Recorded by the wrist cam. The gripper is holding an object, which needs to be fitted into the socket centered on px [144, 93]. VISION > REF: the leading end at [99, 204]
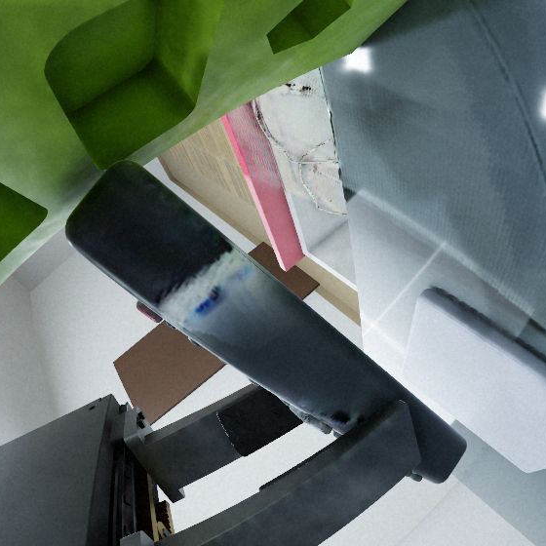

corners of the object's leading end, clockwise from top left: [118, 151], [127, 190], [88, 238], [56, 226]
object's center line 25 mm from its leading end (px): [171, 263]
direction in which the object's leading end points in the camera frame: [-0.73, -0.60, -0.33]
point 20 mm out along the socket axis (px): [208, 179]
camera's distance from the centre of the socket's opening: 6.4 cm
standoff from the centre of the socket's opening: 3.1 mm
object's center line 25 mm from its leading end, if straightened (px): [155, 280]
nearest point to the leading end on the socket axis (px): [153, 105]
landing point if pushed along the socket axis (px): [93, 195]

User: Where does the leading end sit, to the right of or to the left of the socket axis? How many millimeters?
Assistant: 20.7 mm left

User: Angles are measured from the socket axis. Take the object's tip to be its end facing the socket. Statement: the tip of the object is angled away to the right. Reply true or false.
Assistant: false

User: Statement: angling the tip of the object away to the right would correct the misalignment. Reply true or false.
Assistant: true

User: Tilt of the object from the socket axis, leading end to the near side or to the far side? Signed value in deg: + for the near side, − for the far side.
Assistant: 5

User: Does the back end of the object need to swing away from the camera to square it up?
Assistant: No

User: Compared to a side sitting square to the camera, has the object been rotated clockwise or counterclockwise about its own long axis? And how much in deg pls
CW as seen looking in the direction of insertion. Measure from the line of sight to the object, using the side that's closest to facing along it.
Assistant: 2° clockwise

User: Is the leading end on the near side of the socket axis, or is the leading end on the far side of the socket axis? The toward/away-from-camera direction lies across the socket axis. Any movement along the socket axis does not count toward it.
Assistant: far side

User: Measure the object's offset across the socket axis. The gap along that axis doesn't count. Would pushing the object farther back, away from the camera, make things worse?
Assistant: Yes
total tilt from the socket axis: 15°
